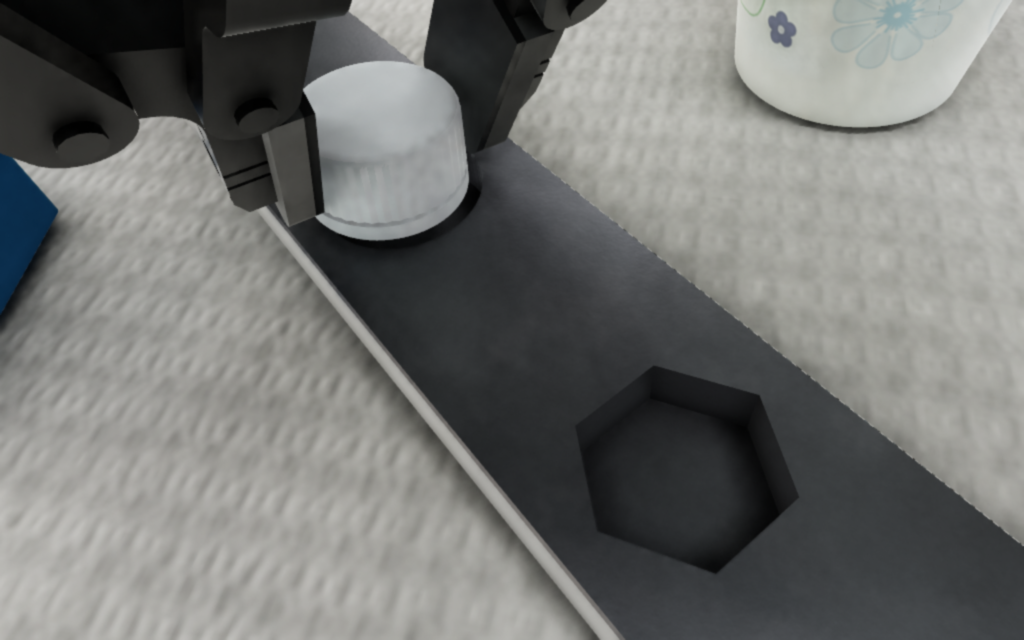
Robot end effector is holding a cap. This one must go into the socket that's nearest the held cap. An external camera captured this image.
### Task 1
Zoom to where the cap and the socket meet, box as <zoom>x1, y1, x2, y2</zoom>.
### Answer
<zoom>220, 20, 560, 360</zoom>
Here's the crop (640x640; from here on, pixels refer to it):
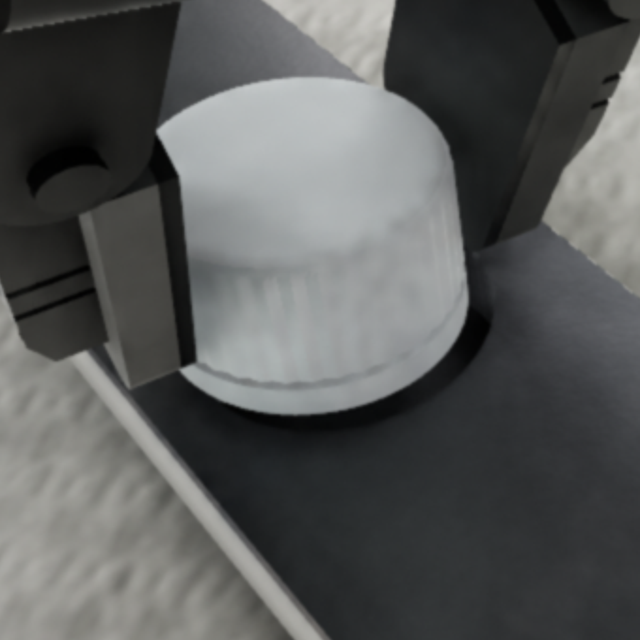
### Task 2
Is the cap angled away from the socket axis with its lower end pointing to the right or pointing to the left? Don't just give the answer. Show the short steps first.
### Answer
Lower end at (316, 308)
10 mm back along its center line: (300, 230)
If it were straight, that would be at (292, 234)
The difference has a component of 8.9 px to the right
At about 10.1 px/mm, that's 8.9 / 10.1 = 0.9 mm
Its rear end leans asin(0.9 / 10) = 5° that way, so its lower end points to the left
Answer: left
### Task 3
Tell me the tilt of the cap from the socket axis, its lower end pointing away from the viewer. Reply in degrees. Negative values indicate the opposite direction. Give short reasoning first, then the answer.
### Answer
If it were straight, the cap would be seen about 49° from end-on
It's seen about 50° from end-on
Its rear end leans 50 - 49 = 1° away from the viewer, so its lower end points toward the viewer
Answer: -1
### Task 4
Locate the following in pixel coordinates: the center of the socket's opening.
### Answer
(342, 314)
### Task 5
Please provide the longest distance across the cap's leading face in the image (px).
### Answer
306
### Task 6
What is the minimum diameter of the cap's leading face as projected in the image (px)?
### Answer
199
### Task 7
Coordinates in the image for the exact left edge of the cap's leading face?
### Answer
(164, 341)
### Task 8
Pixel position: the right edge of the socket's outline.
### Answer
(488, 271)
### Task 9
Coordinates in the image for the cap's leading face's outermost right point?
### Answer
(463, 275)
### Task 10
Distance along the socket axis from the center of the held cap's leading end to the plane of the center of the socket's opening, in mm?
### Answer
1.7 mm
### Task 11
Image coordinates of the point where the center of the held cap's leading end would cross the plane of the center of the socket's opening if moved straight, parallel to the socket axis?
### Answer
(320, 319)
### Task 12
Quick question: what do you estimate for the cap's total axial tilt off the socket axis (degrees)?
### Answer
5
